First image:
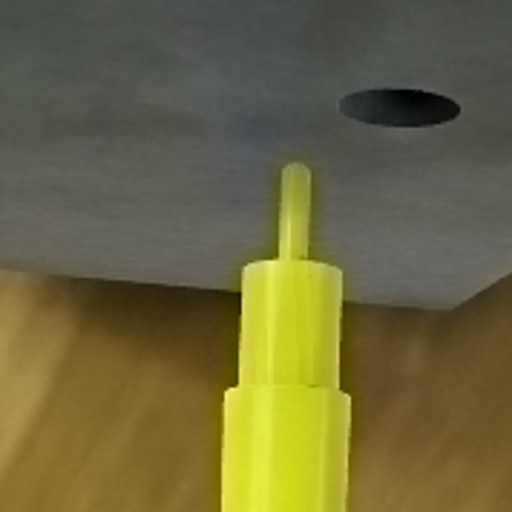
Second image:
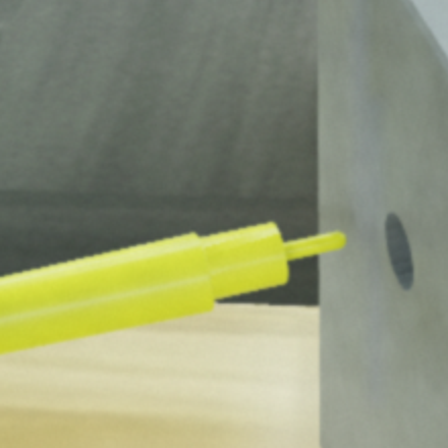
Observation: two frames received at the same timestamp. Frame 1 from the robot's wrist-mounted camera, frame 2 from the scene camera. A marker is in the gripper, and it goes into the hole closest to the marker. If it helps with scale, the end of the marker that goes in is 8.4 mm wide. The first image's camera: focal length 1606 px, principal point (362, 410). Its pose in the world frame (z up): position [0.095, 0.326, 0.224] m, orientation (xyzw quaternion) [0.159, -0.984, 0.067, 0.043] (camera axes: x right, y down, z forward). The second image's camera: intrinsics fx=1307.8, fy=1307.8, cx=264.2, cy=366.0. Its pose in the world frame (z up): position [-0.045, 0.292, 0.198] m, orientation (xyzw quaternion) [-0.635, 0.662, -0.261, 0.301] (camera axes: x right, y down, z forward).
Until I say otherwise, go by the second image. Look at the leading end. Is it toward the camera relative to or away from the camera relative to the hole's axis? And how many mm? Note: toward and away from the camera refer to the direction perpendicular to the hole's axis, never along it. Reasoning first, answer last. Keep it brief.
The second image: leading end at (345, 238), hole at (399, 251)
The first image: leading end at (296, 162), hole at (398, 108)
Let g be the gap along the axis, d the offset away from the second image's camera, and s the offset downward in the second image
s ≈ -3.3 mm
In the second image it looks 6.7 mm out along the axis: 0.96 g + 0.27 d = 6.7
In the first image it looks -8.6 mm across the axis (right is positive): -0.84 d + 0.54 s = -8.6
Solving: g = 4.7 mm, d = 8.1 mm
=> Away, 8.1 mm

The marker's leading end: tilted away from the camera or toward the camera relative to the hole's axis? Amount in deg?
Away, 2 degrees

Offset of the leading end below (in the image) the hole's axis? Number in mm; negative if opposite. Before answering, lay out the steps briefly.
Leading end at (345, 238), hole at (399, 251)
Gap along the axis ≈ 4.7 mm
Pushed straight in, it lands at (377, 231)
Its miss has a component of 24.8 px up in the image
Scale that way ≈ 7.44 px/mm
Offset = 24.8 / 7.44 = 3.3 mm
=> -3.3
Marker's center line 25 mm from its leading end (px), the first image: (286, 449)
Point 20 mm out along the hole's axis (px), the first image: (388, 339)
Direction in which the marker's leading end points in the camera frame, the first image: [0.03, -0.99, 0.15]
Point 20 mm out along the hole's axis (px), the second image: (253, 285)
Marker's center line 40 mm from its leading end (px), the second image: (58, 301)
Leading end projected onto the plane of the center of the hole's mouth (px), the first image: (299, 110)
